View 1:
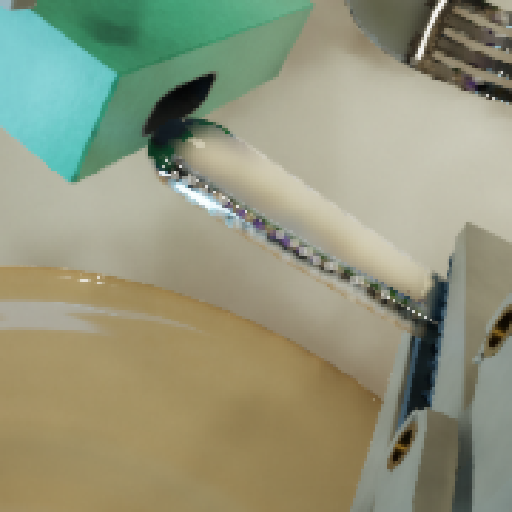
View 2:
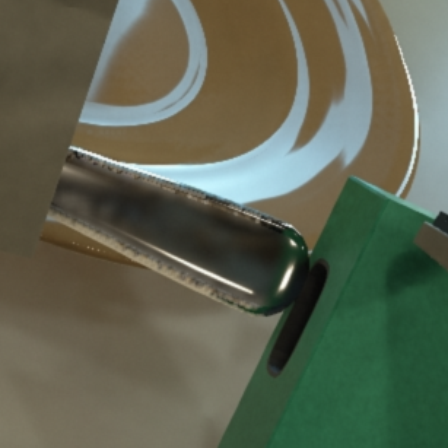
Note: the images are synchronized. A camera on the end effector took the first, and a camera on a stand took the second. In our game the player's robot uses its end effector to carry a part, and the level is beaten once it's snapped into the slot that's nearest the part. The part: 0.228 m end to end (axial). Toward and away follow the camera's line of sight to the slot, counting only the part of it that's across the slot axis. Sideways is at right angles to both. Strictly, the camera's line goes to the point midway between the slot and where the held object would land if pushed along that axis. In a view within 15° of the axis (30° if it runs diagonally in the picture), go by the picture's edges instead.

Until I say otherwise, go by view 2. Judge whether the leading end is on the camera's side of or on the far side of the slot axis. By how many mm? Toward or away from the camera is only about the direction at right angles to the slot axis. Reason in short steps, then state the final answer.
View 2: leading end at (301, 282), slot at (298, 318)
View 1: leading end at (161, 130), slot at (182, 101)
Let g be the gap along the axis, d the offset away from view 2's camera, and s the offset downward in view 2
s ≈ -6.6 mm
In view 2 it looks 2.1 mm out along the axis: 0.92 g + 0.4 d = 2.1
In view 1 it looks 6.3 mm across the axis (down is positive): 0.81 d - 0.58 s = 6.3
Solving: g = 1.0 mm, d = 3.1 mm
So: 3.1 mm to the far side
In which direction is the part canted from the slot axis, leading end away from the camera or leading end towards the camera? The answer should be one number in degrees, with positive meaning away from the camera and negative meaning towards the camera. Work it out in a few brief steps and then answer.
If it were straight, the part would be seen about 67° from end-on
It's seen about 67° from end-on
Its tail end leans 67 - 67 = 0°
So: 0
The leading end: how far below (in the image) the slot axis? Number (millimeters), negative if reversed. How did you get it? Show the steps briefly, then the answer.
Leading end at (301, 282), slot at (298, 318)
Gap along the axis ≈ 0.9 mm
Pushed straight in, it lands at (305, 284)
Its miss has a component of 33.9 px up in the image
Scale that way ≈ 5.17 px/mm
Offset = 33.9 / 5.17 = 6.6 mm
So: -6.6
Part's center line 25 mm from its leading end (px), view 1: (278, 210)
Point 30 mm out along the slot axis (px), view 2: (161, 261)
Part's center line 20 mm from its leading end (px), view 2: (212, 245)
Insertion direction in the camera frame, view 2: [0.86, 0.39, 0.34]
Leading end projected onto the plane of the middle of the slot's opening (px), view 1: (157, 127)
